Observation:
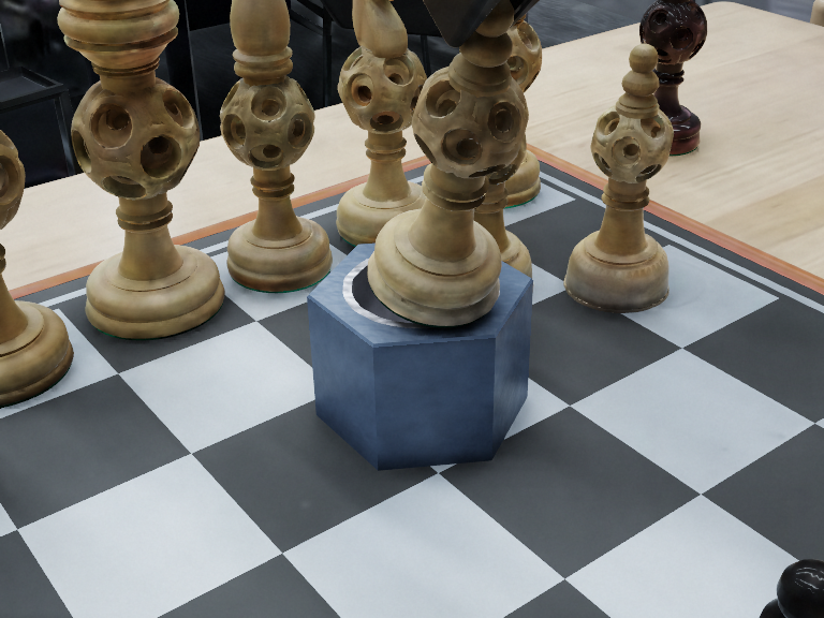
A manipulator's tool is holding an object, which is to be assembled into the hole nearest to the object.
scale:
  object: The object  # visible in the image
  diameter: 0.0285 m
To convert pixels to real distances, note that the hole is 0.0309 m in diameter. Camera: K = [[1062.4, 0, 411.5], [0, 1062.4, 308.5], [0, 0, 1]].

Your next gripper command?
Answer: Tilt the object's top 9° left and 13° away from the camera, pivoting on its lower end. Move the object 2.6 mm left and 6.4 mm away from the camera. Then guide it straight in.
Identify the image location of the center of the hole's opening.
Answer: [421, 286]
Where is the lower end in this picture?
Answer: [432, 280]
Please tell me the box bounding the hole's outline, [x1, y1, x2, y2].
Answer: [351, 252, 490, 323]
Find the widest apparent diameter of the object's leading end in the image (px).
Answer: 134 px
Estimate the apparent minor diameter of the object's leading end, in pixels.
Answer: 91 px
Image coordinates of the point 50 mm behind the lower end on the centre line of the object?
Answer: [474, 81]
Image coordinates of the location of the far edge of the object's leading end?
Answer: [434, 236]
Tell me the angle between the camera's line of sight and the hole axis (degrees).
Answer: 59°
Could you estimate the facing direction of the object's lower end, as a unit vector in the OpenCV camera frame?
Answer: [-0.14, 0.70, 0.70]
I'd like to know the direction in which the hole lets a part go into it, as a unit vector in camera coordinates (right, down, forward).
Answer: [0.02, 0.85, 0.53]
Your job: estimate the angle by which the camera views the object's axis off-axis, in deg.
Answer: 47°
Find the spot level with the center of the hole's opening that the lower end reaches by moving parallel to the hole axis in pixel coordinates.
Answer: [433, 301]
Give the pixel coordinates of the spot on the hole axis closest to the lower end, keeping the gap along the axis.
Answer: [420, 266]
